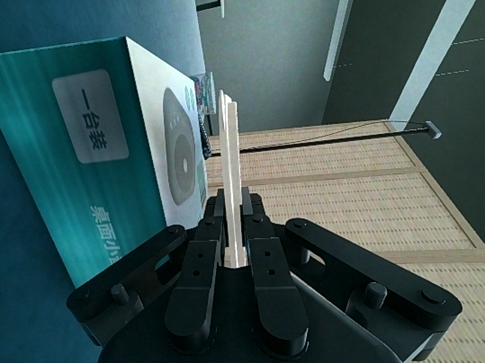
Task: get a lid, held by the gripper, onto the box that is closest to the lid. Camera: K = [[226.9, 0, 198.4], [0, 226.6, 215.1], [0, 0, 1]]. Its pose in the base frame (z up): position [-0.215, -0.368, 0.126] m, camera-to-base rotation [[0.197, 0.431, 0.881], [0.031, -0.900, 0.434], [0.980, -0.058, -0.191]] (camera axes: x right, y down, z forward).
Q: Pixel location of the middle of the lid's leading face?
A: [230, 174]

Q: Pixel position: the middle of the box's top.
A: [190, 174]

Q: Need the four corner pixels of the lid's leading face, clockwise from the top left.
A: [215, 91], [228, 99], [235, 201], [234, 304]

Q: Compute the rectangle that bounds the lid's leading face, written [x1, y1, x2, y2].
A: [215, 91, 235, 304]

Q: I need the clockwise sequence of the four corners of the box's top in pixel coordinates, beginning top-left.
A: [125, 35], [193, 77], [210, 217], [187, 317]

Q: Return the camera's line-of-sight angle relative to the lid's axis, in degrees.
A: 88

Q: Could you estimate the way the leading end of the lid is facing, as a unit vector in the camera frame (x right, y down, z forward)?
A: [-0.98, 0.06, 0.19]

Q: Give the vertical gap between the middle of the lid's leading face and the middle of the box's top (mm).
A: 34.7

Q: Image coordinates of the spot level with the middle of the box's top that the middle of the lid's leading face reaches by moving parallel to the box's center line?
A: [194, 178]

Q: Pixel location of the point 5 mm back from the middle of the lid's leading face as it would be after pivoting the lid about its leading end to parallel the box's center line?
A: [236, 174]

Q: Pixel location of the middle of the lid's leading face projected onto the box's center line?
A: [229, 170]

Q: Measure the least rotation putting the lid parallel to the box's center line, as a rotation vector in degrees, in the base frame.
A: [0, 0, 0]

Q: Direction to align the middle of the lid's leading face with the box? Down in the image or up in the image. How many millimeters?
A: 3.6 mm up

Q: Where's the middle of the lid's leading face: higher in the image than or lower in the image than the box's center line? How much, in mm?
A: 3.6 mm lower

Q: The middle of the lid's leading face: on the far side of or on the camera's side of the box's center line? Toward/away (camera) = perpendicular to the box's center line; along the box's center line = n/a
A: Far side

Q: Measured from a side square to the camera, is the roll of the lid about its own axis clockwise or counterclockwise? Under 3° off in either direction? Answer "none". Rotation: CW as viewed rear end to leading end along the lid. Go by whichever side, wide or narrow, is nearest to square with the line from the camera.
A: Counterclockwise

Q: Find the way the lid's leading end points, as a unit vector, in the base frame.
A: [0.00, 0.00, -1.00]

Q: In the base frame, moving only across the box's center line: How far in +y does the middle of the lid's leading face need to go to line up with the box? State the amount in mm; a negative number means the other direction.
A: -5.2

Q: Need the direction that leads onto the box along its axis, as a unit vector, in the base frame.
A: [0.00, 0.00, -1.00]

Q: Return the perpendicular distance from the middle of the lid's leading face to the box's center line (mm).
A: 14.2
